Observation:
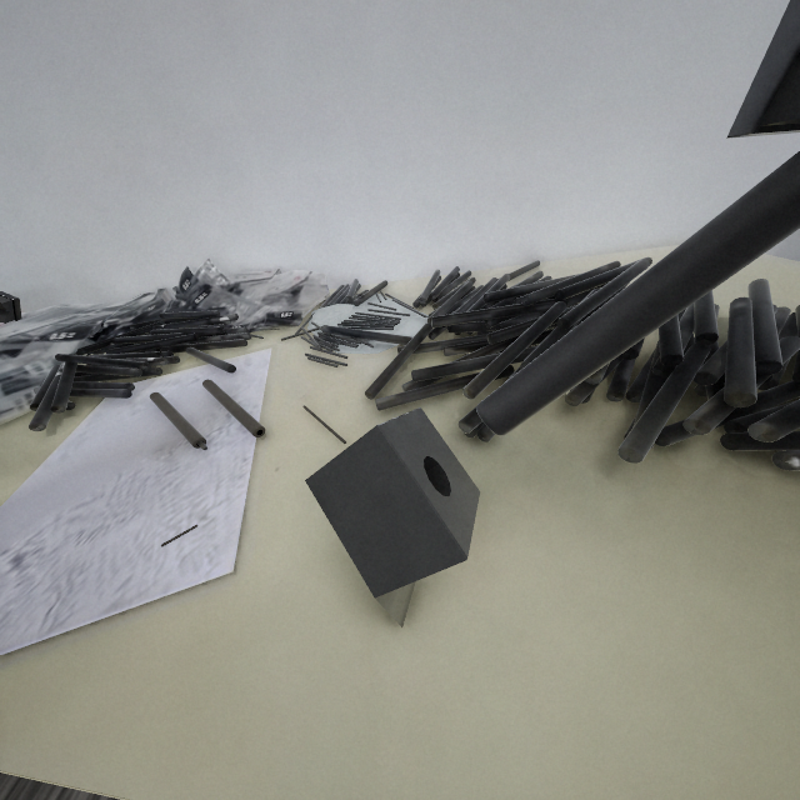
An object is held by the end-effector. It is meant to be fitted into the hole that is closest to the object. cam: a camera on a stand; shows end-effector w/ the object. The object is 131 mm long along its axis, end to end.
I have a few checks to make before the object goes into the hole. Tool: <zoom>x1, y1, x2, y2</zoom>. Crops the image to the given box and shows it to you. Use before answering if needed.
<zoom>300, 280, 610, 590</zoom>
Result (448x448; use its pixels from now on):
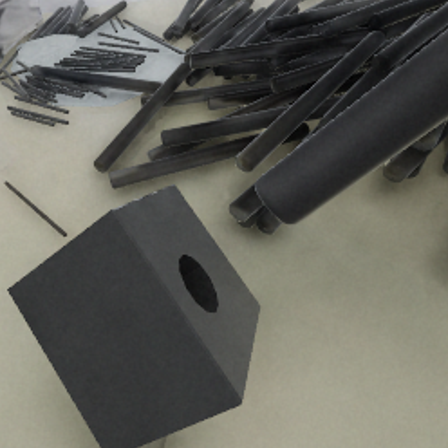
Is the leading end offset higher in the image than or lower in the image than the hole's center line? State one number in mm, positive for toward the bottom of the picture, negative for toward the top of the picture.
-5.5
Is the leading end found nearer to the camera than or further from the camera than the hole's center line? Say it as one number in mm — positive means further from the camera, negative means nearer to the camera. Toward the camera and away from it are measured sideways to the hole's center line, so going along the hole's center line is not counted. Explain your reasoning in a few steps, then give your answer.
Leading end at (269, 206), hole at (198, 282)
Gap along the axis ≈ 21.8 mm
Pushed straight in, it lands at (181, 261)
Its miss has a component of 4.0 px nearer to the camera
Scale that way ≈ 1.91 px/mm
Offset = 4.0 / 1.91 = 2.1 mm
Answer: -2.1
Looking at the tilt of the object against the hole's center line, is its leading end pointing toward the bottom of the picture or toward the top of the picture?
Down
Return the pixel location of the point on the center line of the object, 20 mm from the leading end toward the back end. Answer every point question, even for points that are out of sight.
(363, 136)
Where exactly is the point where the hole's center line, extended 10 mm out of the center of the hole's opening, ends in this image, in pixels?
(237, 259)
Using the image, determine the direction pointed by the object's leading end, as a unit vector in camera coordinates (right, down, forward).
[-0.70, 0.64, 0.33]
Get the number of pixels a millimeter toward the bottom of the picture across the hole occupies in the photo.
4.9
